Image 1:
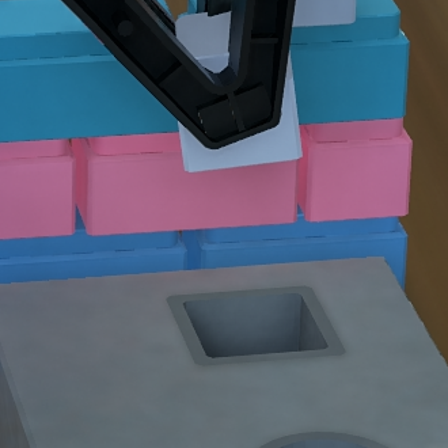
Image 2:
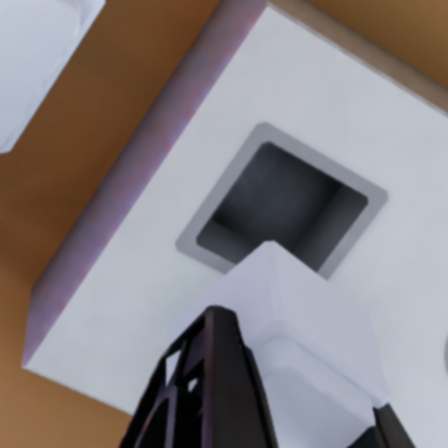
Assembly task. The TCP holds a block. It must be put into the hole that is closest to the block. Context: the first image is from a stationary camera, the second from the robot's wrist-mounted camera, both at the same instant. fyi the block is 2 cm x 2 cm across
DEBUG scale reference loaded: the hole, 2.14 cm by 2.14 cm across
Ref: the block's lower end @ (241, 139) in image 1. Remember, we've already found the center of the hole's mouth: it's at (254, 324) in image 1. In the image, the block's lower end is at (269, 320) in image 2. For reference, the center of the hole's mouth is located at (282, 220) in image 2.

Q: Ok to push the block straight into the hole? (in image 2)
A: No. Swing the block's rear end 6° right and 7° toward the camera, pivoting on its leading end. Roll it 10° counterclockwise, as seen from its rear end. Shift the block 6.0 mm right and 3.9 mm away from the camera. Then guide it straight in.
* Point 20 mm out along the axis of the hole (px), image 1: (258, 220)
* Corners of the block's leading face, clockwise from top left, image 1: (181, 120), (295, 106), (302, 159), (184, 174)
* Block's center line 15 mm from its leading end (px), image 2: (278, 403)
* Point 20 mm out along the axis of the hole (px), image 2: (303, 284)
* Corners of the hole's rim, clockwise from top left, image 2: (264, 138), (371, 199), (298, 296), (192, 242)
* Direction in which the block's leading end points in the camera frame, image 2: [-0.08, -0.52, 0.85]
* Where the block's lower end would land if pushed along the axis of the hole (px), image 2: (241, 210)
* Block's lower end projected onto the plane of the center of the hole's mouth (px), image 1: (235, 307)
